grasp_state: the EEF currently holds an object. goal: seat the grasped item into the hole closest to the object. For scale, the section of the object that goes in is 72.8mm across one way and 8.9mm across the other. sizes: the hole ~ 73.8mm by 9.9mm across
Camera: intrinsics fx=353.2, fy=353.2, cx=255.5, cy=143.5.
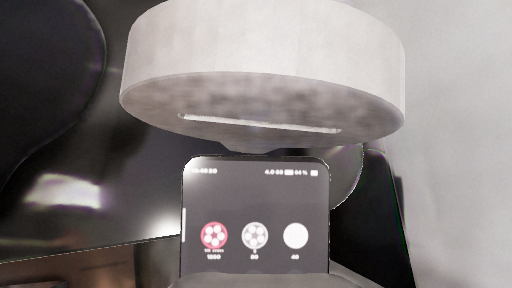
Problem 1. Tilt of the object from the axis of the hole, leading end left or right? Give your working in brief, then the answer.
Leading end at [257, 155]
50 mm back along its center line: [255, 257]
If it were straight, that would be at [249, 260]
The difference has a component of 5.7 px right
At about 2.09 px/mm, that's 5.7 / 2.09 = 2.7 mm
Its rear end leans asin(2.7 / 50) = 3° that way, so its leading end points left
So: left
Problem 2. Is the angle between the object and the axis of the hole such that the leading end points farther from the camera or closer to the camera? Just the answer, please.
closer
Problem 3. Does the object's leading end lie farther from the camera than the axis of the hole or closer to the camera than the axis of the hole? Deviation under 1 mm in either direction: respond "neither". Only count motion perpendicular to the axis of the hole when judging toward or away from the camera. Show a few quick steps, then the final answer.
Leading end at [257, 155], hole at [260, 124]
Gap along the axis ≈ 11.8 mm
Pushed straight in, it lands at [259, 131]
Its miss has a component of 7.9 px farther from the camera
Scale that way ≈ 0.47 px/mm
Offset = 7.9 / 0.47 = 16.8 mm
So: farther
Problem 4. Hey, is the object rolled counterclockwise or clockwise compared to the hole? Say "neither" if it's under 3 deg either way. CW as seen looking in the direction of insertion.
neither
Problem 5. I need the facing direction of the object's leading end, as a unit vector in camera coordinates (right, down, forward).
[0.02, -1.00, 0.04]
